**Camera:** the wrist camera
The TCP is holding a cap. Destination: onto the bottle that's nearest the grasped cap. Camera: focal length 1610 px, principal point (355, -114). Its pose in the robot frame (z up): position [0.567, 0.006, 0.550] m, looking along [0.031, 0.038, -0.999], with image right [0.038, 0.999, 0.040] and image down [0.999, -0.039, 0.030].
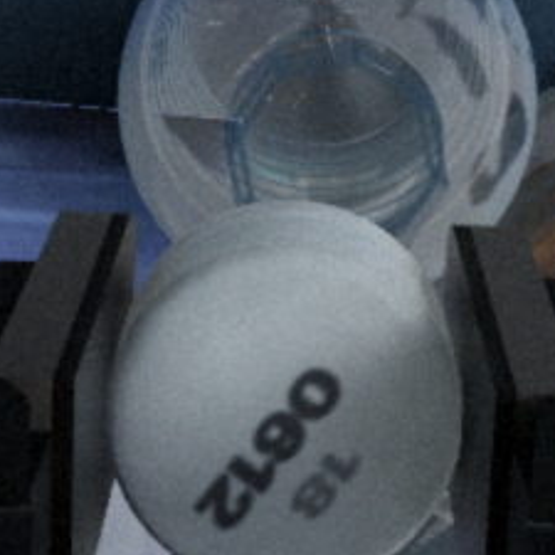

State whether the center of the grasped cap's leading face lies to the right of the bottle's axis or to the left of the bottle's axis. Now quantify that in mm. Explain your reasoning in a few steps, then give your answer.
Leading end at (286, 354), bottle at (336, 164)
Gap along the axis ≈ 25.7 mm
Pushed straight on, it lands at (287, 279)
Its miss has a component of 49.9 px to the left
Scale that way ≈ 9.11 px/mm
Offset = 49.9 / 9.11 = 5.5 mm
Final answer: left, 5.5 mm
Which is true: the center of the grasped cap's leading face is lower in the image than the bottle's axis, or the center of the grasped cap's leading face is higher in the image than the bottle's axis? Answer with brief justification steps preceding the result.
Leading end at (286, 354), bottle at (336, 164)
Gap along the axis ≈ 25.7 mm
Pushed straight on, it lands at (287, 279)
Its miss has a component of 114.0 px toward the bottom of the picture
Scale that way ≈ 9.05 px/mm
Offset = 114.0 / 9.05 = 12.6 mm
Final answer: lower
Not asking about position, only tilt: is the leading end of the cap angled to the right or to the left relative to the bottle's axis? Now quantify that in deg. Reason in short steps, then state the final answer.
Leading end at (286, 354)
10 mm back along its center line: (285, 396)
If it were straight, that would be at (286, 390)
The difference has a component of 0.8 px to the left
At about 11.42 px/mm, that's 0.8 / 11.42 = 0.1 mm
Its back end leans asin(0.1 / 10) = 1° that way, so its leading end points to the right
Final answer: right, 1 deg
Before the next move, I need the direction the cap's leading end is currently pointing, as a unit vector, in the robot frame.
[-0.05, 0.01, -1.00]
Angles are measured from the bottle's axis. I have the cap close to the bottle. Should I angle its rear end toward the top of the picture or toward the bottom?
Top
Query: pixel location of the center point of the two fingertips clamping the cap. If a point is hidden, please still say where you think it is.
(287, 344)
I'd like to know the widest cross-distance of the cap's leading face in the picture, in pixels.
325 px
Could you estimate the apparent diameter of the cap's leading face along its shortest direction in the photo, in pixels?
313 px
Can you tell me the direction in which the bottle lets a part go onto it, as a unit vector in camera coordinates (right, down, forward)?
[-0.04, -0.03, 1.00]
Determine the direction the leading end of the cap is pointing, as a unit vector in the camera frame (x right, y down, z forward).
[-0.03, -0.08, 1.00]
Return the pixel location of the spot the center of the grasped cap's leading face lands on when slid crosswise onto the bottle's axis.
(344, 220)
